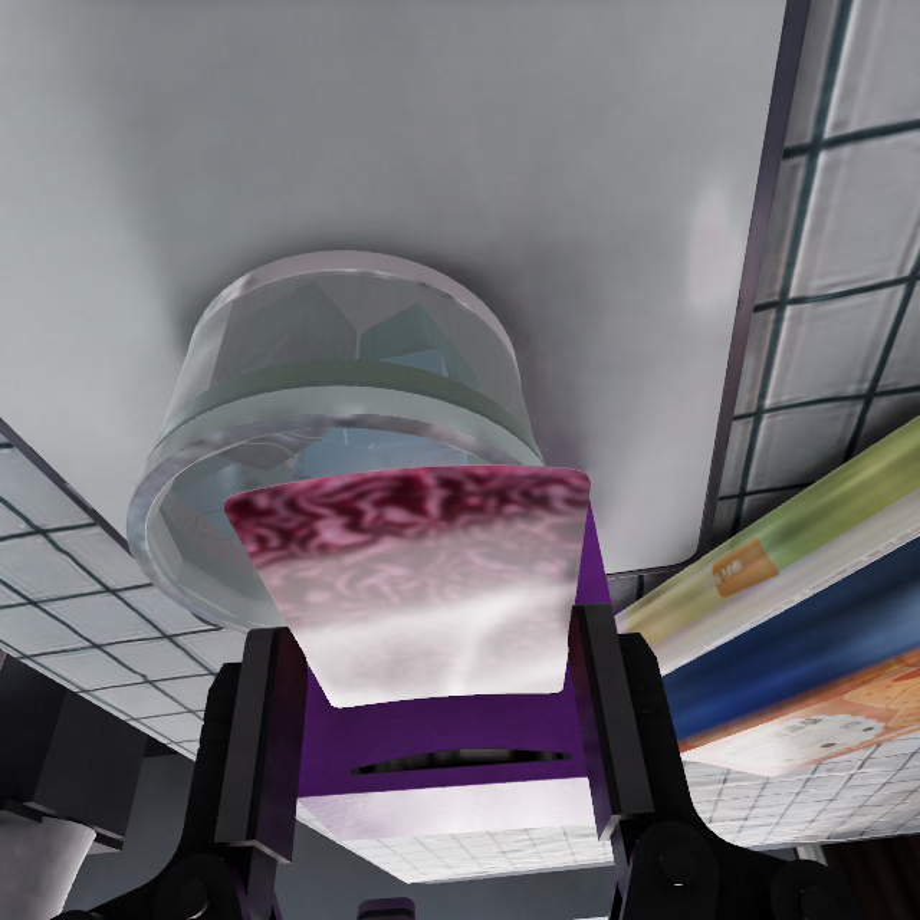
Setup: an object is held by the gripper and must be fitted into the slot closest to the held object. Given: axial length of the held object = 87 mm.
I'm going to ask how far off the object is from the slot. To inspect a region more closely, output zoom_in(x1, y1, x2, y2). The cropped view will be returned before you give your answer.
zoom_in(250, 390, 680, 820)
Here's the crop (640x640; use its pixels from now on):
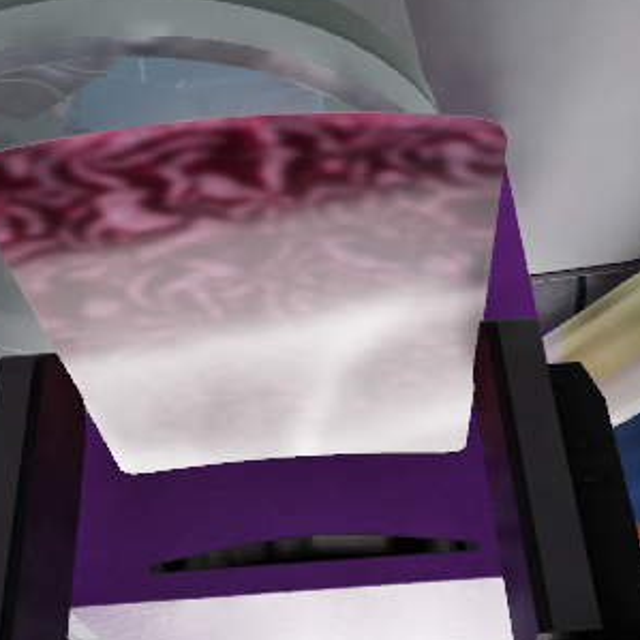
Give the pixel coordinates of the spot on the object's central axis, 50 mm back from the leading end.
(264, 308)
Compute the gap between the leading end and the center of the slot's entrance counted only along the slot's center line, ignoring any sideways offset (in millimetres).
39.1 mm
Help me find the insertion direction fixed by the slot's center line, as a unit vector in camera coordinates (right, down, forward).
[0.07, 0.63, 0.77]
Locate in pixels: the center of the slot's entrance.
(313, 548)
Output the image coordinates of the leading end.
(294, 459)
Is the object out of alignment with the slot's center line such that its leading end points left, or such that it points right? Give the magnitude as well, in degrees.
left, 1°
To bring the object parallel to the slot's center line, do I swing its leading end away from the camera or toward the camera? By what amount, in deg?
away, 1°
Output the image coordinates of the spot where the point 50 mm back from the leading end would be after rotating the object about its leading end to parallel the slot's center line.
(259, 315)
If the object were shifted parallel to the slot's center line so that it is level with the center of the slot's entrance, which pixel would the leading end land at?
(311, 532)
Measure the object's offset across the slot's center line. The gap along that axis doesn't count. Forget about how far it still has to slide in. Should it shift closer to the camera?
Yes
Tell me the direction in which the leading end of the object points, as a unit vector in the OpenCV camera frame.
[0.06, 0.65, 0.76]
